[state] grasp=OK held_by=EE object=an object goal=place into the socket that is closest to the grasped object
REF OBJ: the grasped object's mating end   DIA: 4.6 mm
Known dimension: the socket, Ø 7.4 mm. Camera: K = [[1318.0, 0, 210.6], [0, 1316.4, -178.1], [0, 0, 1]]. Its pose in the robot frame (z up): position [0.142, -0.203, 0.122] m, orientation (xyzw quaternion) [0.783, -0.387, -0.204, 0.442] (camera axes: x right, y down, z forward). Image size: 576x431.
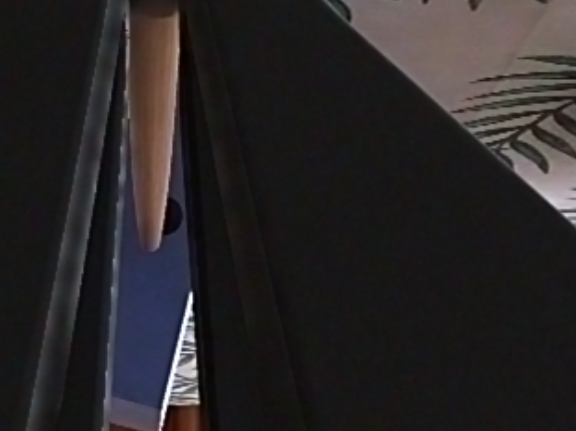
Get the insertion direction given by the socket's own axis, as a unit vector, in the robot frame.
[-0.82, -0.58, 0.00]
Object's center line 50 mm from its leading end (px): (150, 184)
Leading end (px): (149, 242)
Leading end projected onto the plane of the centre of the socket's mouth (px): (149, 249)
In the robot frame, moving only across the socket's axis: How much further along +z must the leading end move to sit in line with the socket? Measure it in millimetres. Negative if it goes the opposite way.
-6
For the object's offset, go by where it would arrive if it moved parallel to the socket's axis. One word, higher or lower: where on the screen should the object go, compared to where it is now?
higher
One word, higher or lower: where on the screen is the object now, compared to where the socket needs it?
lower
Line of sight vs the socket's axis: 15°
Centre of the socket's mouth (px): (163, 215)
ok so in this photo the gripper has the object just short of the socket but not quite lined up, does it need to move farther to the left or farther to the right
farther to the right
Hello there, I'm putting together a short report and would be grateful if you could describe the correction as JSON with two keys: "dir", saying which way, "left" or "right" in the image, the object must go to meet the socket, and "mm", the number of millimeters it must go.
{"dir": "right", "mm": 2}
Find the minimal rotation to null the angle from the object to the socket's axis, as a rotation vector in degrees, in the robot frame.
[-3, 4, 0]
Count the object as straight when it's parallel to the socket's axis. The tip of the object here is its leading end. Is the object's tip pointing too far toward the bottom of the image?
No
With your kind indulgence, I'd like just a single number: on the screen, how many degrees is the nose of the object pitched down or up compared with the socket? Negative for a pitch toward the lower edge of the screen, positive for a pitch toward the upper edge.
+5°
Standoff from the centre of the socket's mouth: 5 mm
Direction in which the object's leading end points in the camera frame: [-0.04, 0.46, 0.89]
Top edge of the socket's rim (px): (163, 195)
